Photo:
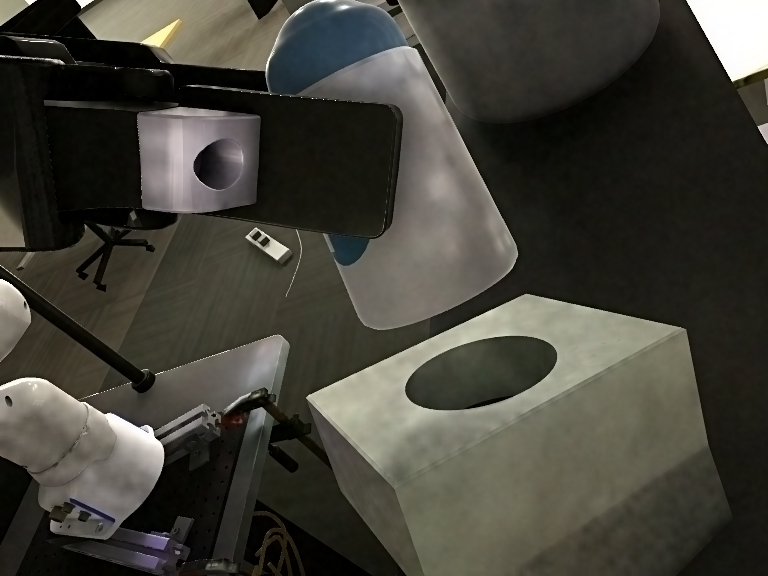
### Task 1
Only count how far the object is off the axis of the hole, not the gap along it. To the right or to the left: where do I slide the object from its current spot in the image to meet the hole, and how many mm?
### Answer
To the right, 3 mm

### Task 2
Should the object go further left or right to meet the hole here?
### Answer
right

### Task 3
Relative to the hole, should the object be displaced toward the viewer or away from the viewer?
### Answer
Away from the viewer

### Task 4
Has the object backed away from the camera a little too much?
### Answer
No

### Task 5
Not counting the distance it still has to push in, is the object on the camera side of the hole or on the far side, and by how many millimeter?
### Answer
On the camera side, 11 mm.

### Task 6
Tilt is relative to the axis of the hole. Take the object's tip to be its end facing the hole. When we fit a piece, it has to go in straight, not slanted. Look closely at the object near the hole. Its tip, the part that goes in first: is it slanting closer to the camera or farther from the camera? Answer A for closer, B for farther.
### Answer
A

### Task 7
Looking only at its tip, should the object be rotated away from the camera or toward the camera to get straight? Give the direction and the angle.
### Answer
Away from the camera, 4°

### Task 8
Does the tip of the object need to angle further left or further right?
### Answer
Further left

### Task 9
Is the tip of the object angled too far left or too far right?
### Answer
Too far right
